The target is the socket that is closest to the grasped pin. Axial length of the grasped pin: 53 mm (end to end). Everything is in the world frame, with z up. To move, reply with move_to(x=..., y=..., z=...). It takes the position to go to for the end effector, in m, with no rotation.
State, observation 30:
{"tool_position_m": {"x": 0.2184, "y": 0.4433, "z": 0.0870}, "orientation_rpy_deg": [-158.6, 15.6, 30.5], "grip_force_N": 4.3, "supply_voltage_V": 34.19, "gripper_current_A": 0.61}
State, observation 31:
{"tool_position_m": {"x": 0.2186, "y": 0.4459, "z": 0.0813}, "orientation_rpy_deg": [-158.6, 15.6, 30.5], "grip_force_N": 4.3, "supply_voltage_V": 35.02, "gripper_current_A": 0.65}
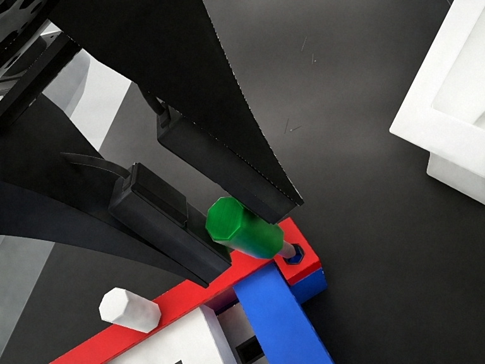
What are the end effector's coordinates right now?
{"x": 0.2186, "y": 0.4459, "z": 0.0813}

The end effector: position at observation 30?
{"x": 0.2184, "y": 0.4433, "z": 0.0870}

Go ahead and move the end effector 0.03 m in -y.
move_to(x=0.2186, y=0.4159, z=0.0813)

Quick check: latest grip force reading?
4.3 N
